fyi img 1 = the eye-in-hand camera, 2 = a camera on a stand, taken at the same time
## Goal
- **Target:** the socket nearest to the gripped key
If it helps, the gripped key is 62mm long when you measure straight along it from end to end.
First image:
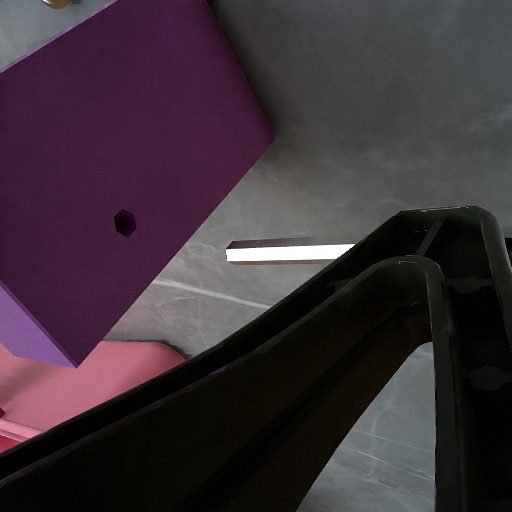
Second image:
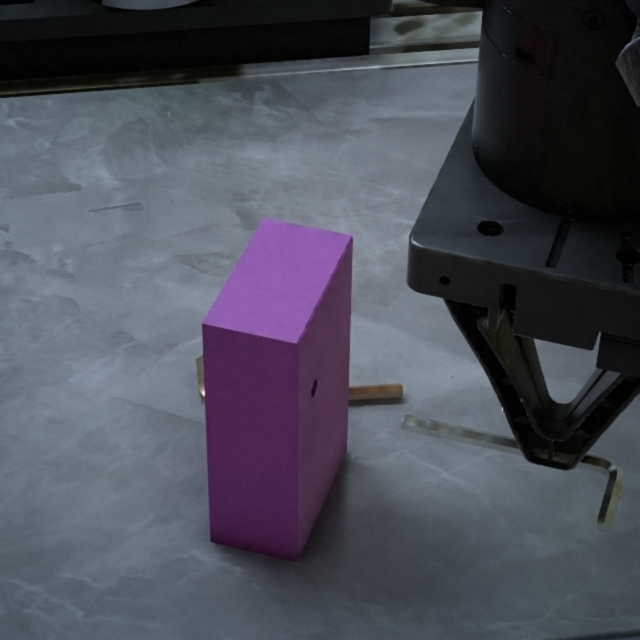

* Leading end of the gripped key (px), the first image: [231, 253]
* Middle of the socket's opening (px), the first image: [125, 223]
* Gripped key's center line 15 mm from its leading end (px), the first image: [297, 251]
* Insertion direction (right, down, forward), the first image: [-0.75, 0.03, 0.66]
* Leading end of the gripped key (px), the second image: [402, 421]
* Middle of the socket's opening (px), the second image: [314, 388]
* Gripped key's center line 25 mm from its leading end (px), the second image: [491, 441]
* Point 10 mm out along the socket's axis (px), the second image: [348, 396]
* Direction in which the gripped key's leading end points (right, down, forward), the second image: [-0.95, -0.20, 0.24]
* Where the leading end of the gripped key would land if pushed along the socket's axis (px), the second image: [305, 400]
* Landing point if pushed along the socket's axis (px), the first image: [139, 256]
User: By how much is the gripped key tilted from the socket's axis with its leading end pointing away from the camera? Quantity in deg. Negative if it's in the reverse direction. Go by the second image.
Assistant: +1
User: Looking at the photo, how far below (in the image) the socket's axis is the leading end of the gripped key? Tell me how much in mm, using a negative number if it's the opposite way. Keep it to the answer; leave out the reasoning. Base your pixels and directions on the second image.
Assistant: +3.7
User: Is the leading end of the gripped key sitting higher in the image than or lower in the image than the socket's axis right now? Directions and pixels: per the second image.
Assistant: Lower
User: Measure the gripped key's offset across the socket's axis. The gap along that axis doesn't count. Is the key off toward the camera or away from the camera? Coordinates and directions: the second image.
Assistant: toward the camera
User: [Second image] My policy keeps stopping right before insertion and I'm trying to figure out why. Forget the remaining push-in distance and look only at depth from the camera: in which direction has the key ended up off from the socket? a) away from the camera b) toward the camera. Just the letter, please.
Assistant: b
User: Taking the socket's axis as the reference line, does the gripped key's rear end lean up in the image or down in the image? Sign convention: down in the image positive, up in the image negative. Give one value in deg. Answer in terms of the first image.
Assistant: +1
